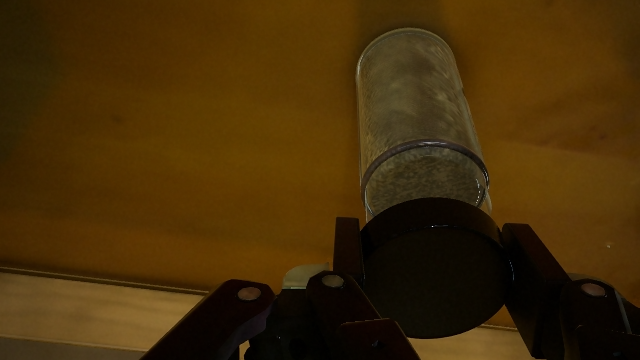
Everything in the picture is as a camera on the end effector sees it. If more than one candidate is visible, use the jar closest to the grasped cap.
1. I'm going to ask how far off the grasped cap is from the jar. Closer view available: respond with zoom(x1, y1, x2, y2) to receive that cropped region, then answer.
zoom(320, 30, 590, 300)
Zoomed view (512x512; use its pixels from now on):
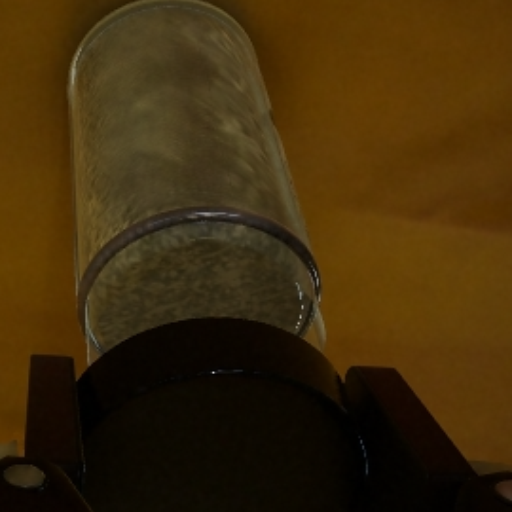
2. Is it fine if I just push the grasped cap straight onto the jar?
Not yet. Tilt the grasped cap's rear end 2° to the left and 7° further from the camera, pivoting on its leading end. Move the grasped cap 0.0023 m to the right and 0.0036 m further from the camera. Then slide it straight on.
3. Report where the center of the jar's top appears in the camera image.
(205, 352)
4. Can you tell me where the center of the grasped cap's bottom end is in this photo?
(202, 430)
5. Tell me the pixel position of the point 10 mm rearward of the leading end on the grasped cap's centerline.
(211, 477)
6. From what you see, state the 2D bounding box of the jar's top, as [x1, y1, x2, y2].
[88, 264, 325, 427]
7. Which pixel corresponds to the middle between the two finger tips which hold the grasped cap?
(200, 409)
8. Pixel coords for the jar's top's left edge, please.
(88, 367)
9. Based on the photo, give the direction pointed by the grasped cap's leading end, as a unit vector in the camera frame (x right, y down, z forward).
[0.02, -0.58, 0.82]
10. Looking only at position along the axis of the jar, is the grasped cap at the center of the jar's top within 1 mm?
no
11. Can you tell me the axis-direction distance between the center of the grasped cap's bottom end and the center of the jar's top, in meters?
0.0196
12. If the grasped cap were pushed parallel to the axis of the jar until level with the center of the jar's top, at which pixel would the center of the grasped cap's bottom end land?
(189, 339)
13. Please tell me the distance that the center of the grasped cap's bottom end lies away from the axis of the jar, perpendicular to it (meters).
0.0042
